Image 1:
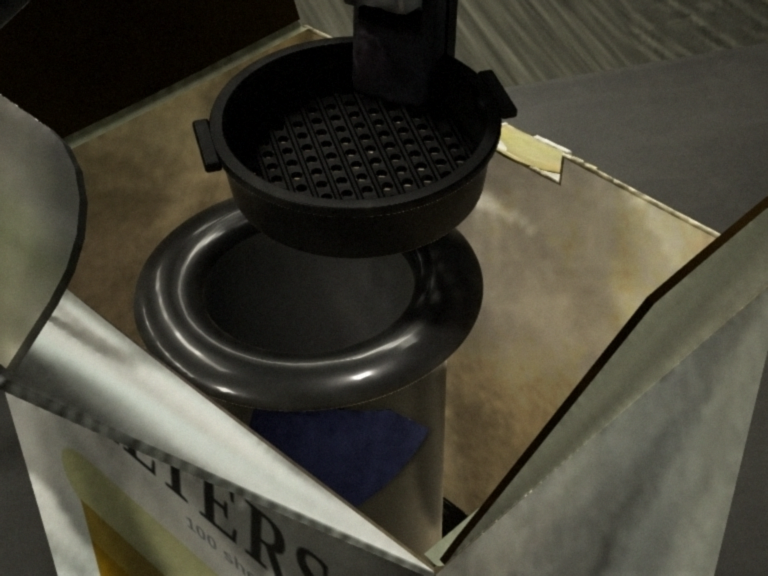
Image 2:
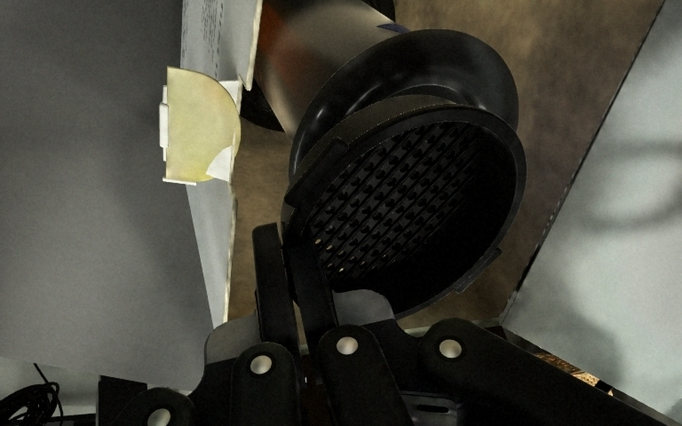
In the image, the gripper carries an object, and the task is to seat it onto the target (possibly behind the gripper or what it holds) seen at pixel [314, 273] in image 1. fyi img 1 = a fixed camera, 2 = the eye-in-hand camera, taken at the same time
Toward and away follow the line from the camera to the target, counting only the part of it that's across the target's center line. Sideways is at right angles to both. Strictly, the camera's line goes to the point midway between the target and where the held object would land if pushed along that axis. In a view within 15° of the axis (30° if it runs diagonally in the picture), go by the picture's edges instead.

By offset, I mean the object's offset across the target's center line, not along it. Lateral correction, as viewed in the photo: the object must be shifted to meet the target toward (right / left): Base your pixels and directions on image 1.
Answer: Left

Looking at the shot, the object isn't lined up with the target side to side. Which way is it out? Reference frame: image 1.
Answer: Right

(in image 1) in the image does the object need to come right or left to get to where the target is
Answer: left

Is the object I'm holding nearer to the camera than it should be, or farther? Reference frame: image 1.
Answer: It's farther than it should be.

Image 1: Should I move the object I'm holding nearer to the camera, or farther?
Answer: I should move it nearer.

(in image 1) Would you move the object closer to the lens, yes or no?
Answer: Yes
